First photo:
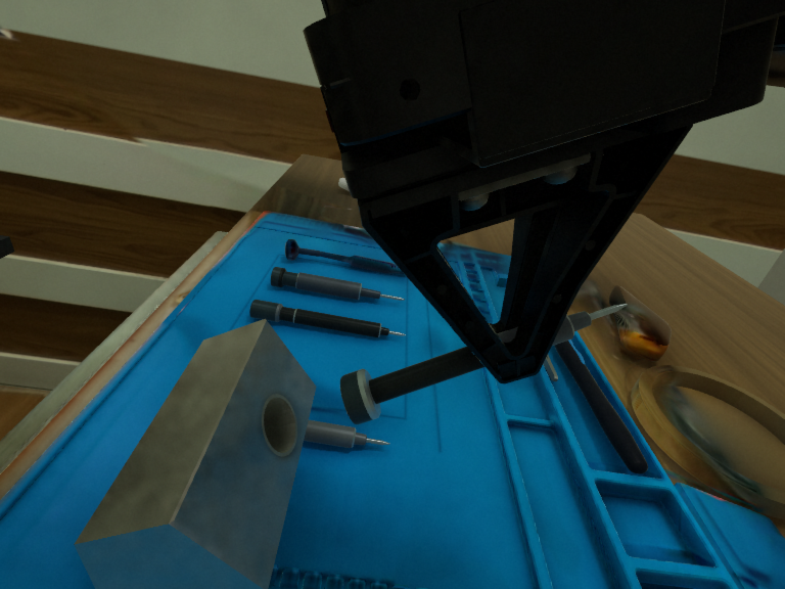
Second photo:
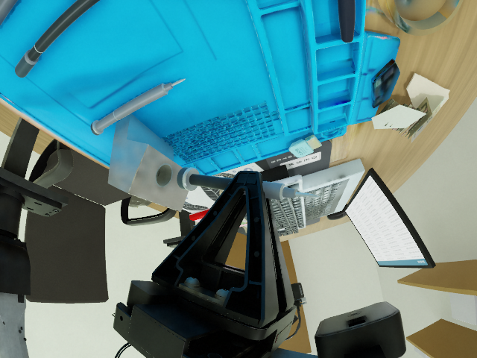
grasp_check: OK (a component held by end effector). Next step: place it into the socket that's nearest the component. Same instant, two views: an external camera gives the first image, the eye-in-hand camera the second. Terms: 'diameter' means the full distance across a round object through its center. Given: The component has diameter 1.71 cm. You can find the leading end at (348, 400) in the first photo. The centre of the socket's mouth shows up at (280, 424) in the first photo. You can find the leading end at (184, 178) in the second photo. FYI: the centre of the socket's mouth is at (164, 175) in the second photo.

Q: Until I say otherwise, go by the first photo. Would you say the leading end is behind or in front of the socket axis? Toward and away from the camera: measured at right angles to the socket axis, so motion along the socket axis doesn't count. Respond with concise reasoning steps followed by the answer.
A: The first photo: leading end at (348, 400), socket at (280, 424)
The second photo: leading end at (184, 178), socket at (164, 175)
Let g be the gap along the axis, d the offset away from the first photo's camera, and s the offset downward in the first photo
s ≈ -1.7 mm
In the first photo it looks 22.8 mm out along the axis: 0.84 g + 0.55 d = 22.8
In the second photo it looks 15.3 mm out along the axis: 0.75 g - 0.4 d + 0.53 s = 15.3
Solving: g = 24.1 mm, d = 4.7 mm
So: Behind

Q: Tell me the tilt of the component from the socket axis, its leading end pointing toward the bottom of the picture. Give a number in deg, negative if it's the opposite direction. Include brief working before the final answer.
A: Leading end at (348, 400)
50 mm back along its center line: (487, 352)
If it were straight, that would be at (492, 361)
The difference has a component of 10.0 px toward the top of the picture
At about 3.17 px/mm, that's 10.0 / 3.17 = 3.2 mm
Its back end leans asin(3.2 / 50) = 4° that way, so its leading end points toward the bottom of the picture
So: 4

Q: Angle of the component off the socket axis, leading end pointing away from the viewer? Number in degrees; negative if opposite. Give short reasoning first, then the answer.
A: If it were straight, the component would be seen about 66° from end-on
It's seen about 77° from end-on
Its back end leans 77 - 66 = 11° away from the viewer, so its leading end points toward the viewer
So: -11
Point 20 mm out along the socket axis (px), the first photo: (332, 410)
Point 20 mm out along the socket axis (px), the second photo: (182, 181)
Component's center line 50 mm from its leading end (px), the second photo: (241, 186)
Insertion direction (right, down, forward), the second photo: [-0.89, -0.24, 0.38]
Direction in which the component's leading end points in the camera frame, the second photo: [-0.85, -0.10, 0.51]
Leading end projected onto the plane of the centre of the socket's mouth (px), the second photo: (162, 171)
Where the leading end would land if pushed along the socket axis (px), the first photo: (287, 417)

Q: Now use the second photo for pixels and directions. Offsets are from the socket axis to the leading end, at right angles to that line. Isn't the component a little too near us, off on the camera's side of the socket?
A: Yes

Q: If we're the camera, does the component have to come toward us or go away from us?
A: away from us
